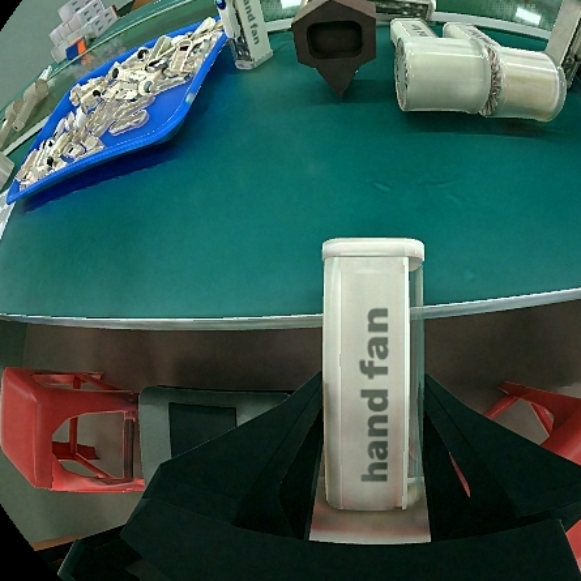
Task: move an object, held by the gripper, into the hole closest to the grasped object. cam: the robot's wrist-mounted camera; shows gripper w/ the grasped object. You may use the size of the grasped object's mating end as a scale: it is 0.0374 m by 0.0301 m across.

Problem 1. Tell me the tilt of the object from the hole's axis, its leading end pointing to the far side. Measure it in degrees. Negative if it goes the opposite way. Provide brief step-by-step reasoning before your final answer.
If it were straight, the object would be seen about 63° from end-on
It's seen about 75° from end-on
Its rear end leans 75 - 63 = 12° to the far side, so its leading end points to the near side
Answer: -12
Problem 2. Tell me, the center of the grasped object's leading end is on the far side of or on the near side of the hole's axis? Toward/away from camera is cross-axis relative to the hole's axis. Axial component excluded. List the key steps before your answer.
Leading end at (372, 248), hole at (334, 40)
Gap along the axis ≈ 156.5 mm
Pushed straight in, it lands at (371, 56)
Its miss has a component of 12.8 px to the far side
Scale that way ≈ 1.18 px/mm
Offset = 12.8 / 1.18 = 10.8 mm
Answer: Far side
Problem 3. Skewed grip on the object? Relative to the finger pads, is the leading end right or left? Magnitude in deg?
Left, 2°
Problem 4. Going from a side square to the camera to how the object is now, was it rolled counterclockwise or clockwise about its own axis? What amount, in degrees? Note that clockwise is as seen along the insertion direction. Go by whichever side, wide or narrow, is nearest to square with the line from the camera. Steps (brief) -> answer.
Across its leading end, its midline runs from (325, 248) to (420, 248)
Square to the camera, that would run from (325, 248) to (420, 248)
So it's rolled about 0°
Answer: 0°
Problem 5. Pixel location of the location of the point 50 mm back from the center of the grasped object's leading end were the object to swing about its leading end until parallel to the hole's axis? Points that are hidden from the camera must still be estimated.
(373, 380)
